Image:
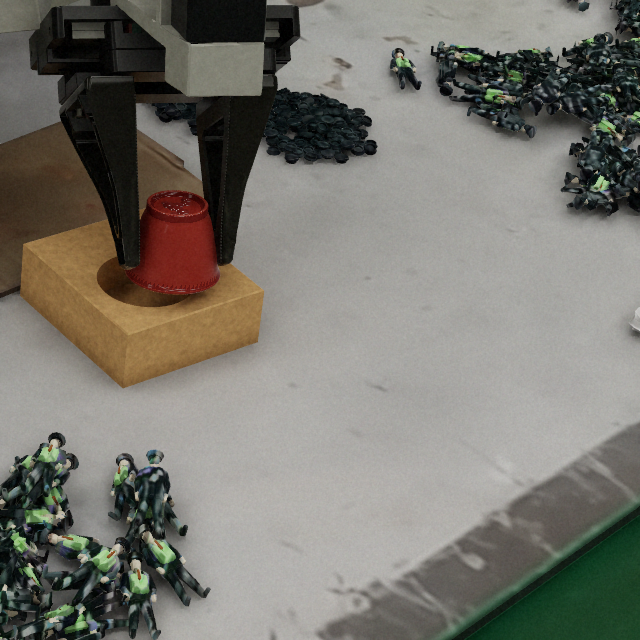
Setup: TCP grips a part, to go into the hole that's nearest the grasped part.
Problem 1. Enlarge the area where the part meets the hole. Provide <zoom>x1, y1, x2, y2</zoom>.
<zoom>20, 130, 300, 410</zoom>
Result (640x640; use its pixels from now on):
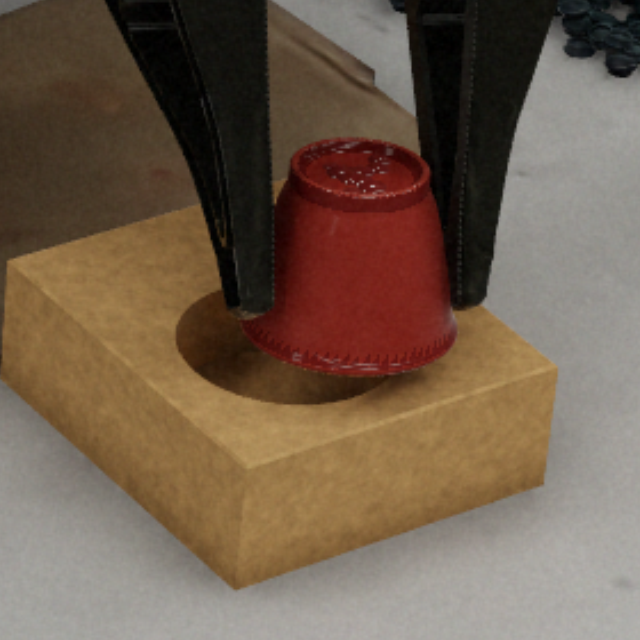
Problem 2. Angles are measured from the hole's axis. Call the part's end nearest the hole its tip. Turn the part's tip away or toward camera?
away
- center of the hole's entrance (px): [288, 342]
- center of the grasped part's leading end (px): [348, 328]
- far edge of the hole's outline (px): [294, 282]
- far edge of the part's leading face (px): [353, 280]
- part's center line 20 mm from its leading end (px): [355, 226]
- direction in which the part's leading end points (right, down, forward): [-0.09, 0.89, 0.46]
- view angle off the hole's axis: 57 degrees
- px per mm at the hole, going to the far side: 3.0
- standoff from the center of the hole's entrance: 5.4 mm
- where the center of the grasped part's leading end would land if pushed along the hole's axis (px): [345, 353]
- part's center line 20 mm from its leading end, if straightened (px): [358, 232]
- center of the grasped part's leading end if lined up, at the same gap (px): [290, 316]
